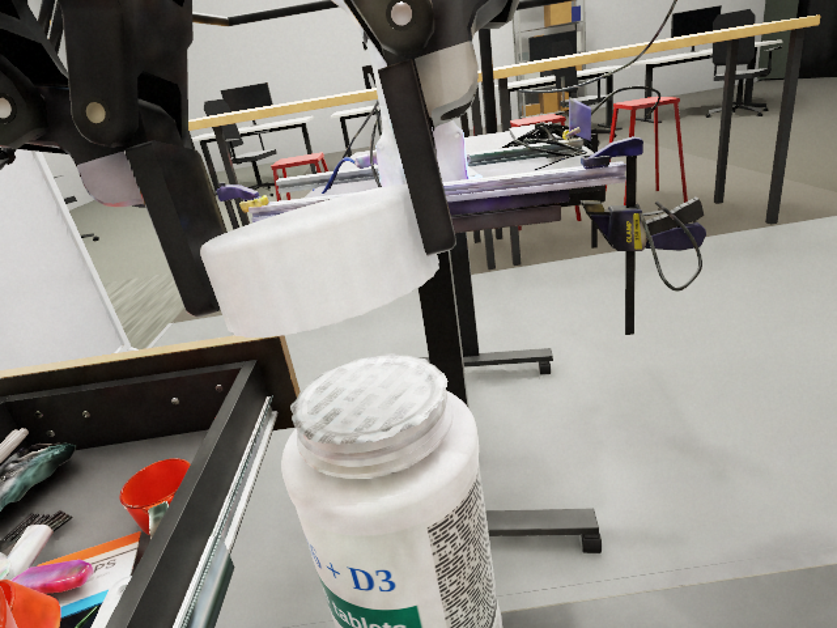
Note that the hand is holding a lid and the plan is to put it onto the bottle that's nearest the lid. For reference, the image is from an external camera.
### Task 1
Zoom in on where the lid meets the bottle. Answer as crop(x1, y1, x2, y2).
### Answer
crop(170, 150, 520, 500)
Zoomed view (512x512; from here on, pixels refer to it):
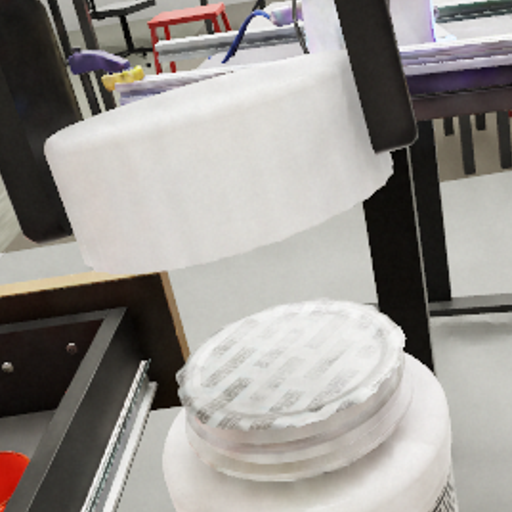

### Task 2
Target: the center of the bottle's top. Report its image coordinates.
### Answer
[289, 353]

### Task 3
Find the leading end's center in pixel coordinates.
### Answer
[241, 206]

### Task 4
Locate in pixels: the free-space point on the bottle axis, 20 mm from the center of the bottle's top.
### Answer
[266, 252]

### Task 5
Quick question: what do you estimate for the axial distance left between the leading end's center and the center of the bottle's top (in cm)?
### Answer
2.80

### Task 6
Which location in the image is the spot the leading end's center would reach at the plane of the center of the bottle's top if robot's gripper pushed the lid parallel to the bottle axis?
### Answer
[275, 350]

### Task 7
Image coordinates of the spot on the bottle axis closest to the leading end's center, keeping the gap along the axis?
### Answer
[256, 208]

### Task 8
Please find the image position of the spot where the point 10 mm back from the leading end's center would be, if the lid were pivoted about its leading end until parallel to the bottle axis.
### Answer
[228, 149]

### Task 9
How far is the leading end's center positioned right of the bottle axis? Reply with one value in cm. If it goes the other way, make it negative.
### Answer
-0.22

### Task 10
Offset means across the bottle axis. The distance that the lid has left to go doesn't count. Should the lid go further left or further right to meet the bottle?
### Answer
right

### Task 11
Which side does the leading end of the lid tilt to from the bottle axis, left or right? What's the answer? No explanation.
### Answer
right

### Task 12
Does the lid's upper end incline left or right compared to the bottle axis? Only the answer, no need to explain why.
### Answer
left

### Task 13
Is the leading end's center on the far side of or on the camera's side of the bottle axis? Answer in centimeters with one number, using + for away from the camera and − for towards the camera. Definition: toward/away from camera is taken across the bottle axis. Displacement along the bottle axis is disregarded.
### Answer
+0.22

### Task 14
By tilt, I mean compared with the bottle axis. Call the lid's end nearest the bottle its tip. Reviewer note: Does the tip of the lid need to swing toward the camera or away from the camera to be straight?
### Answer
The tip needs to swing 7° away from the camera.

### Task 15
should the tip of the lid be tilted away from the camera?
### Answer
yes
